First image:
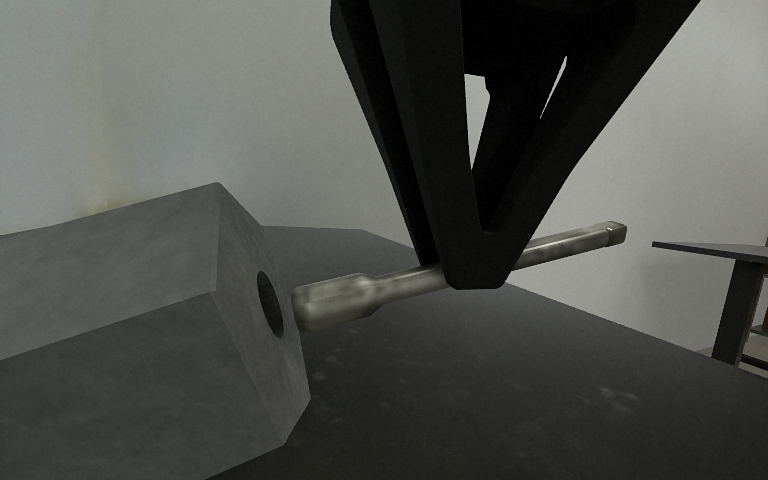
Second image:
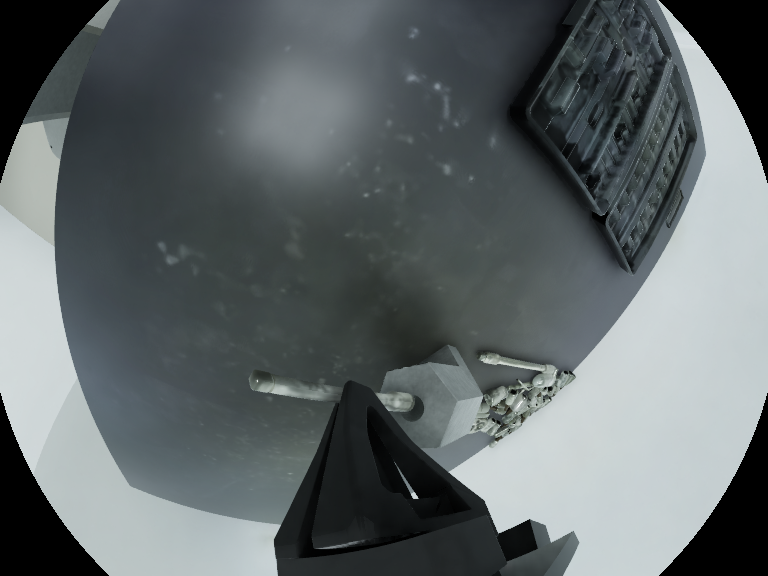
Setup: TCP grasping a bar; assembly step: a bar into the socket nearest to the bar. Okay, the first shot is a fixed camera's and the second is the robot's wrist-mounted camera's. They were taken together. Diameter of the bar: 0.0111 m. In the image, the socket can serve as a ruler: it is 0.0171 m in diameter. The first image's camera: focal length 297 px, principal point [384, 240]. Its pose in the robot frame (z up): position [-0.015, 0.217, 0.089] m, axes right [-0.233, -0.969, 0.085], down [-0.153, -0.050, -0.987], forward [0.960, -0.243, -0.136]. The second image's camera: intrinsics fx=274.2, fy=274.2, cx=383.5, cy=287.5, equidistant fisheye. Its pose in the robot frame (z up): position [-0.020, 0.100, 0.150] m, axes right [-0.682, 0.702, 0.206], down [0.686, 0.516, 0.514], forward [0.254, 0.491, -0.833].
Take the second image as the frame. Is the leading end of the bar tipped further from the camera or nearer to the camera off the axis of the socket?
Nearer

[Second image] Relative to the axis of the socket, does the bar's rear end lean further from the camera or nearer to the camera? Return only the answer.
Further

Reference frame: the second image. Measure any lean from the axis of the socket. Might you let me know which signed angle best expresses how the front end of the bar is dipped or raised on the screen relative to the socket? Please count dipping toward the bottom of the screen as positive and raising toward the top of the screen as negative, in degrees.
+6°
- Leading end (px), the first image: [294, 311]
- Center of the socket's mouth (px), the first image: [271, 304]
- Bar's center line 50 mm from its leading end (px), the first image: [481, 265]
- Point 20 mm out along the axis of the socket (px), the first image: [349, 276]
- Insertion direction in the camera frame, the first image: [-0.93, 0.31, -0.18]
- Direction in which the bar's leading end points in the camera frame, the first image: [-0.96, 0.20, -0.20]
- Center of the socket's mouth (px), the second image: [411, 408]
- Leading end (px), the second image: [408, 402]
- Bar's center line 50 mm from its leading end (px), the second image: [346, 396]
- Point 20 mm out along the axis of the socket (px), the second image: [393, 410]
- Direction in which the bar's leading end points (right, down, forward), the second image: [0.63, 0.37, 0.69]
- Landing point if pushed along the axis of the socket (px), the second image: [412, 402]
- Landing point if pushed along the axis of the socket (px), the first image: [274, 318]
